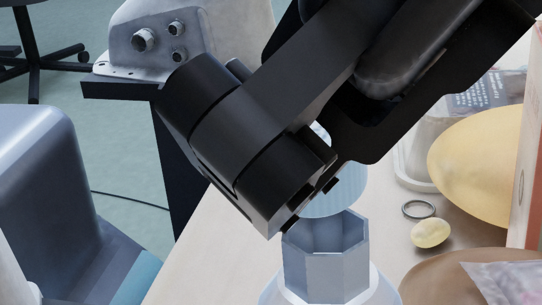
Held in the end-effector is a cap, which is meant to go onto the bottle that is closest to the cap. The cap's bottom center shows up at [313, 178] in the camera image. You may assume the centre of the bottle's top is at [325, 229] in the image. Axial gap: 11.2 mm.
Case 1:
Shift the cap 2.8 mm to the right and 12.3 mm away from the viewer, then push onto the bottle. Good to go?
Not yet. That move goes the wrong way. Swing the cap's rear end 15.2° away from the viewer, pivoting on its bottom. Shift the cap 2.8 mm to the right and 12.3 mm toward the viewer. Then push it straight on.
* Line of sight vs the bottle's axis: 53.8°
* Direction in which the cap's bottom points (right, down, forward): [0.10, 0.71, 0.70]
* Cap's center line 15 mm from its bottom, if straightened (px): [311, 136]
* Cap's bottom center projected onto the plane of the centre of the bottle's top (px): [315, 207]
